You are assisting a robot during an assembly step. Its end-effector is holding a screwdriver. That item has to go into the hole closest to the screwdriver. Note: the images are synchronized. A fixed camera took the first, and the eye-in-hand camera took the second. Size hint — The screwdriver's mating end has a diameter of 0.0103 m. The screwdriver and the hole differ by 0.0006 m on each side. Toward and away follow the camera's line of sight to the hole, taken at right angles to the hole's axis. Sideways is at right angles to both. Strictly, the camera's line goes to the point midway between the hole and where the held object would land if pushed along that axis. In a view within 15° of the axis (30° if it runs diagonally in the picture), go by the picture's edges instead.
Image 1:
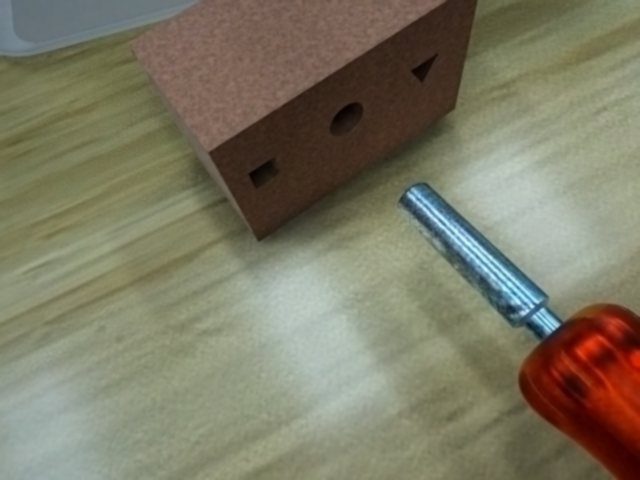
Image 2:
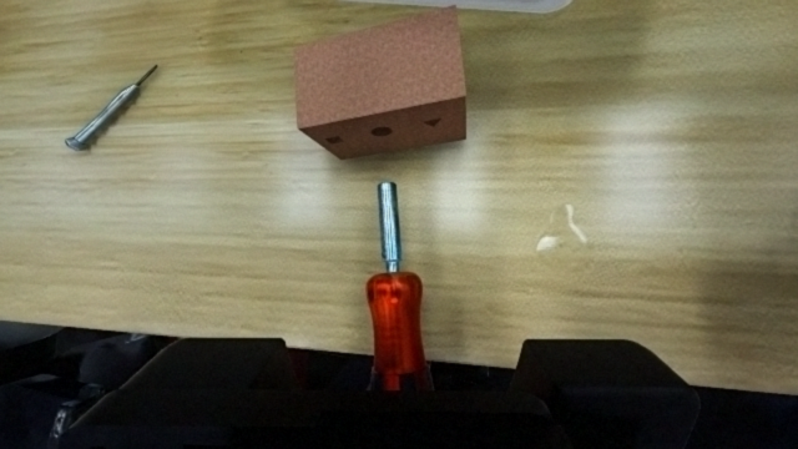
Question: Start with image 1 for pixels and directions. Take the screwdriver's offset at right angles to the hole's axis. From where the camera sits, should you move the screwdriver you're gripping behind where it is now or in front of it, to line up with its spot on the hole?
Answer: In front
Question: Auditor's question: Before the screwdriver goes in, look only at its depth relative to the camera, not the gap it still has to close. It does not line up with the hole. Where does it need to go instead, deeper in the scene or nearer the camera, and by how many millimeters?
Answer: Nearer the camera, 2.7 mm
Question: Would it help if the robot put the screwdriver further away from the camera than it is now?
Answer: No
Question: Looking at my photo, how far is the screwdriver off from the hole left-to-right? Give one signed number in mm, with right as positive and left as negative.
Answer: -1.5 mm
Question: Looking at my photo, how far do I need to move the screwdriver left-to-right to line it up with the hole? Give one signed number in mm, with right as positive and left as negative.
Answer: +1.5 mm
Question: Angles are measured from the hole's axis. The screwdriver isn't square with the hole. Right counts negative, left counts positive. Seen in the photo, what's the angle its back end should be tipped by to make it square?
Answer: 3°
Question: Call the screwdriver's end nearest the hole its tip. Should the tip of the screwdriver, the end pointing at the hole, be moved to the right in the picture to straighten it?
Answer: Yes
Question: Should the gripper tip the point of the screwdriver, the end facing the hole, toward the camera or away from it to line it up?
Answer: Toward the camera
